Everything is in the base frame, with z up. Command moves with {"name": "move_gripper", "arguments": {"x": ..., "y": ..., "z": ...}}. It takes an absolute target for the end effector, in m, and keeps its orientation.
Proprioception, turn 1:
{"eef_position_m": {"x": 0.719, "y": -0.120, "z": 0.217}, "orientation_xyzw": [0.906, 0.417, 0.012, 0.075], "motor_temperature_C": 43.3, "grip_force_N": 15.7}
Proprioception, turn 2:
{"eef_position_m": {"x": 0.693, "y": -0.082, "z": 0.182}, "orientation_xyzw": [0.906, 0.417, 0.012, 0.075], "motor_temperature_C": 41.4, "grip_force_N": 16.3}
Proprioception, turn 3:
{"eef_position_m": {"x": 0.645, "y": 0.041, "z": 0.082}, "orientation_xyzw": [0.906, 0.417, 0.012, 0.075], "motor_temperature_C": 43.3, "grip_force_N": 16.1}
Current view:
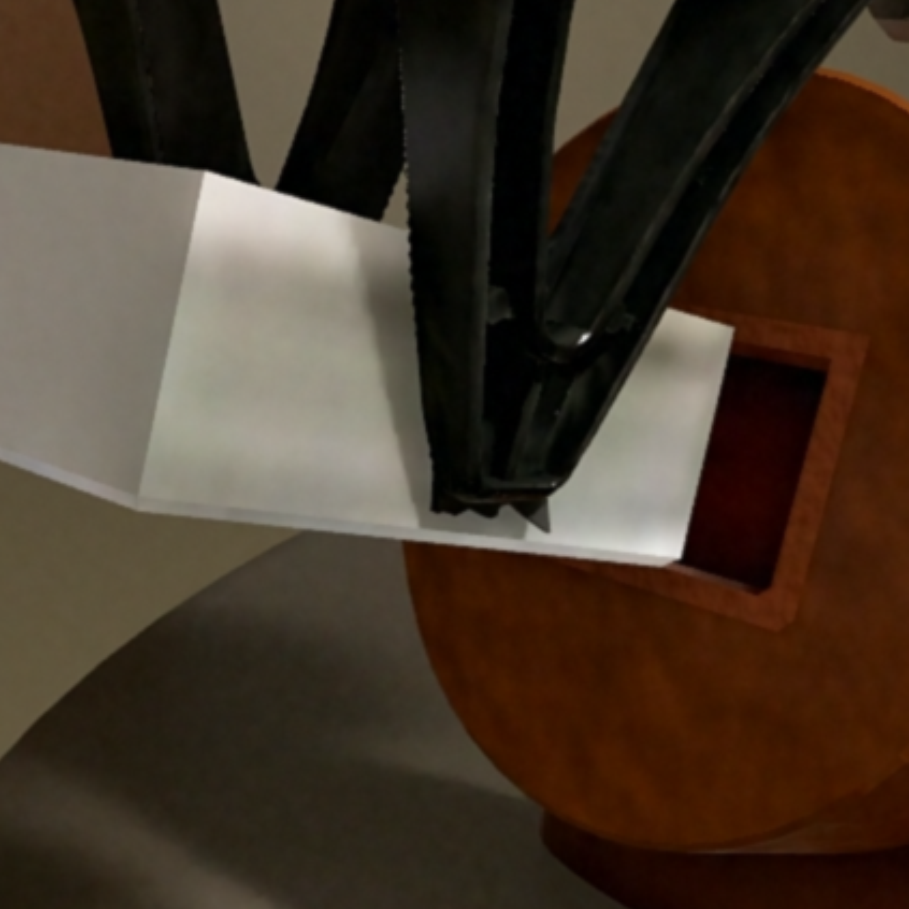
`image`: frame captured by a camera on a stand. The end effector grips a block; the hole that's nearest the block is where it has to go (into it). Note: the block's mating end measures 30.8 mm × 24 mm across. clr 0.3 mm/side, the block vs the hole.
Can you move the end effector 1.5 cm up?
{"name": "move_gripper", "arguments": {"x": 0.645, "y": 0.041, "z": 0.097}}

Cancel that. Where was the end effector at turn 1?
{"x": 0.719, "y": -0.120, "z": 0.217}

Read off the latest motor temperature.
43.3 C

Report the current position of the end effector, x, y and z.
{"x": 0.645, "y": 0.041, "z": 0.082}
